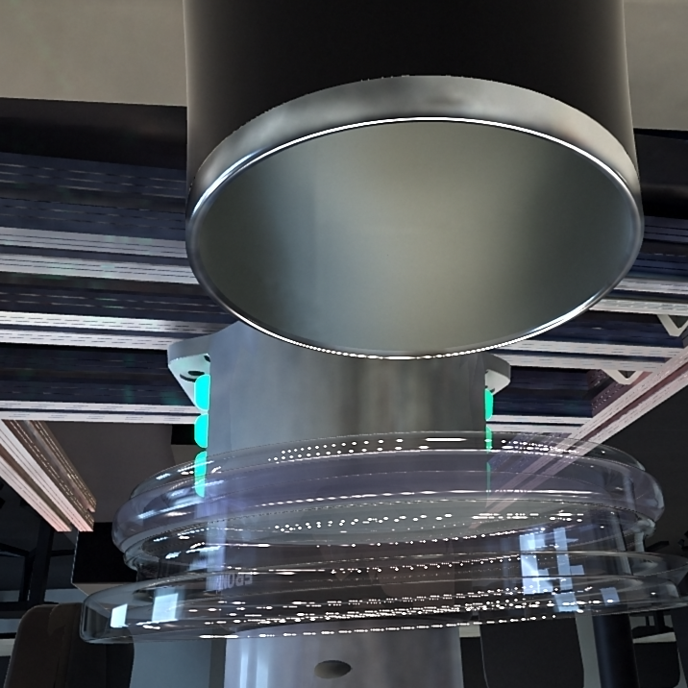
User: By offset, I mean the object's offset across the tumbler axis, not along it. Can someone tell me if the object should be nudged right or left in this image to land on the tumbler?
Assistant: It should be nudged right.
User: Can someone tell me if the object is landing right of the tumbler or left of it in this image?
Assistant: It's landing left of it.
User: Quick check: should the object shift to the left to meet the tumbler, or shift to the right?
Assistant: It should shift to the right.
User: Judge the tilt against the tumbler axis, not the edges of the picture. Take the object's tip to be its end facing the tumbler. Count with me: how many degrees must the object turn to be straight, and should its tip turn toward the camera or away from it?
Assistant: 3 degrees, away from the camera.
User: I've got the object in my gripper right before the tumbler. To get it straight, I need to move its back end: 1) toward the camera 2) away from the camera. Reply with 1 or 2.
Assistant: 1
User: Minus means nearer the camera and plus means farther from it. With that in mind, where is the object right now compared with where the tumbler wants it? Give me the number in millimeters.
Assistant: -11.1 mm
